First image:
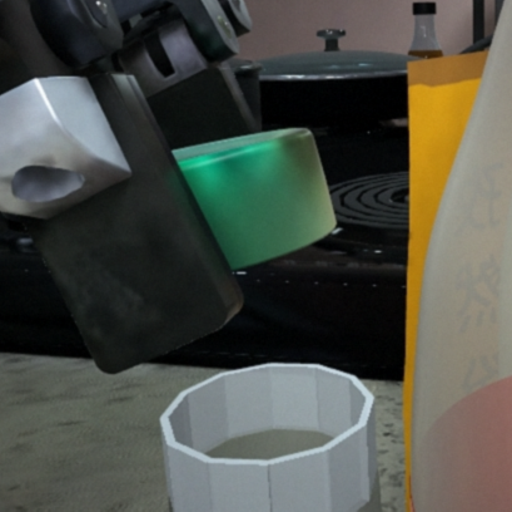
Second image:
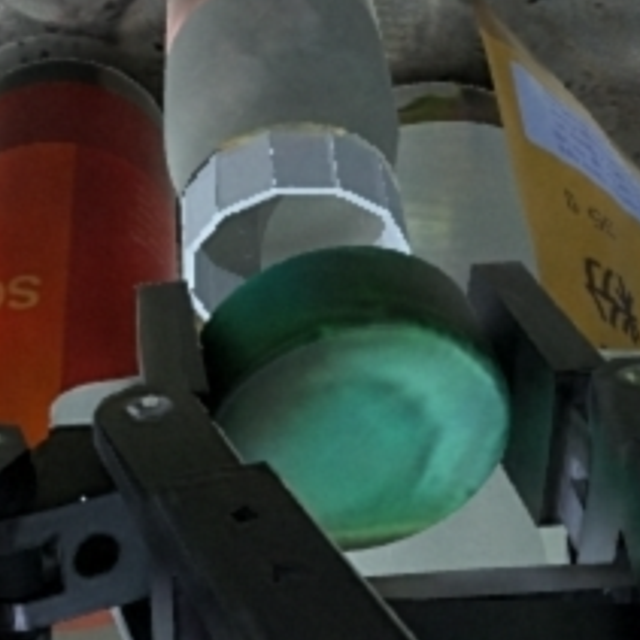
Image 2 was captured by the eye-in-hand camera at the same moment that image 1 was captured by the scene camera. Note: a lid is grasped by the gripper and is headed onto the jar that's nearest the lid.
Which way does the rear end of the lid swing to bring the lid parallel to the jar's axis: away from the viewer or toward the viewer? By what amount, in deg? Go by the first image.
Toward, 6°
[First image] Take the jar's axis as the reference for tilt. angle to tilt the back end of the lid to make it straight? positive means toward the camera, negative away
+6°
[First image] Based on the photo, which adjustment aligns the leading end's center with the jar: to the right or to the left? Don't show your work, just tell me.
Right
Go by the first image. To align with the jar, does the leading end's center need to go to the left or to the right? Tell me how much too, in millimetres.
Right, 6.8 mm
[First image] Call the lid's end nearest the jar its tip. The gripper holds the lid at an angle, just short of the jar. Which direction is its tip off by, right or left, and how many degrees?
Right, 10 degrees
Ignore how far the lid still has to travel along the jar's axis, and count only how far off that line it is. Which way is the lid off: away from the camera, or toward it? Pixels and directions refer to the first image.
away
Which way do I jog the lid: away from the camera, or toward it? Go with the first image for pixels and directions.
toward
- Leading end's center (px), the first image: (216, 253)
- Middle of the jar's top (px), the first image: (268, 407)
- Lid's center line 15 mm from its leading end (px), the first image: (193, 167)
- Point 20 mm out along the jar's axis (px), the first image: (260, 298)
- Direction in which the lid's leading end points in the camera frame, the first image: [0.22, 0.96, 0.16]
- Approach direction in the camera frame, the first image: [0.03, 0.97, 0.24]
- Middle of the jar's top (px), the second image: (295, 273)
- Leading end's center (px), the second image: (331, 368)
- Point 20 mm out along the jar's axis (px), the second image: (305, 366)
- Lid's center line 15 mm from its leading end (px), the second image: (350, 438)
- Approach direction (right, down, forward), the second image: [0.00, -0.79, 0.62]
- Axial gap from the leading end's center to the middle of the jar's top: 27.2 mm
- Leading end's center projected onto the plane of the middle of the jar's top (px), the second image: (314, 236)
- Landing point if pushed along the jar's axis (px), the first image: (228, 400)
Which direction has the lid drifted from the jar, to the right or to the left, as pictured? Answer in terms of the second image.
It has drifted to the right.
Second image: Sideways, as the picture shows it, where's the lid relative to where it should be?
Too far right
